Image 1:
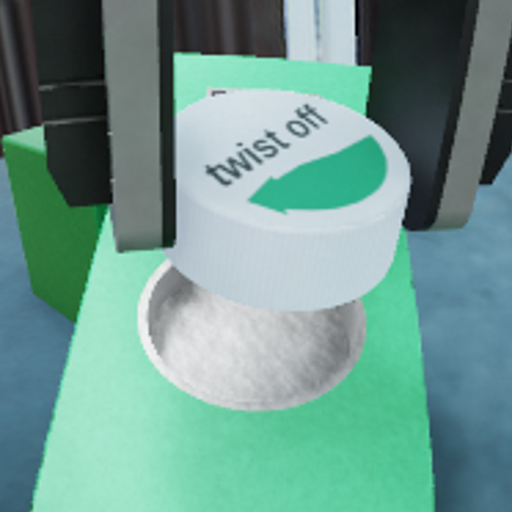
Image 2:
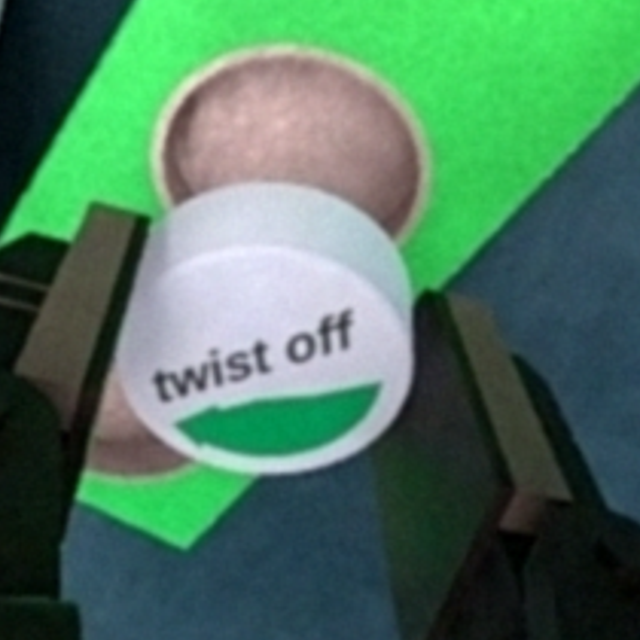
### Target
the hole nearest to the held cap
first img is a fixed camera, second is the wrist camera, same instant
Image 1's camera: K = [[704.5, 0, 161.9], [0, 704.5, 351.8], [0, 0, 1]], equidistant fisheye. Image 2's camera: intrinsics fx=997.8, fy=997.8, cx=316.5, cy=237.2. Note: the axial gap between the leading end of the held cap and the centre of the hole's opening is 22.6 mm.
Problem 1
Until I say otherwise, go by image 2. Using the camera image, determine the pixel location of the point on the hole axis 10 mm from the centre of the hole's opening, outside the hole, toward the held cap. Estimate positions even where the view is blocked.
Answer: (281, 216)
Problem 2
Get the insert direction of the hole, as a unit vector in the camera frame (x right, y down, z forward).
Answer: [0.09, -0.58, 0.81]
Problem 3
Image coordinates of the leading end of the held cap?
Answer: (269, 302)
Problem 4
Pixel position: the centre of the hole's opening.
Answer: (290, 174)
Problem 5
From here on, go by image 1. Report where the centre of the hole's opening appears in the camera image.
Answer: (252, 313)
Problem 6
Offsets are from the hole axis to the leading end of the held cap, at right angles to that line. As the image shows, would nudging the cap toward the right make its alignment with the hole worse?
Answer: Yes
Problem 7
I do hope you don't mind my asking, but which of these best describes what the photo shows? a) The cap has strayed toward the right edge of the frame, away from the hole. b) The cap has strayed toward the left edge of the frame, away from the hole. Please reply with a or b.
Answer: a
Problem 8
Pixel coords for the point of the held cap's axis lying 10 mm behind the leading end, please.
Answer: (285, 163)
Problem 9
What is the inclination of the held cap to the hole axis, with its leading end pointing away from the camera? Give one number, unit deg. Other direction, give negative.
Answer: -4
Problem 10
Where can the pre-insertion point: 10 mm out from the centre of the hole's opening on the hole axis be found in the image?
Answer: (256, 270)
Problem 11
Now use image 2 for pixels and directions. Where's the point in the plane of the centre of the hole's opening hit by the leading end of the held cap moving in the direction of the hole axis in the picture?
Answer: (290, 197)
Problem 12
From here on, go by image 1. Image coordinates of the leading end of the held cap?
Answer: (275, 224)
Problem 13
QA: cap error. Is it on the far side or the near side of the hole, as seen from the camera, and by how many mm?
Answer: Near side, 3.0 mm
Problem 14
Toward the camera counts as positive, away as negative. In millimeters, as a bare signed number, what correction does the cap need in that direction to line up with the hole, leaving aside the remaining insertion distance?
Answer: -3.0
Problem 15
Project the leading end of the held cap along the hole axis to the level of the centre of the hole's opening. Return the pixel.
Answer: (264, 328)
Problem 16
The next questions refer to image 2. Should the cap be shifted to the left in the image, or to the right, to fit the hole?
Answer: It should be shifted to the left.
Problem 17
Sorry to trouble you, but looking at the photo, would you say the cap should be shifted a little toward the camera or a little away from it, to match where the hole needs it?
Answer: toward
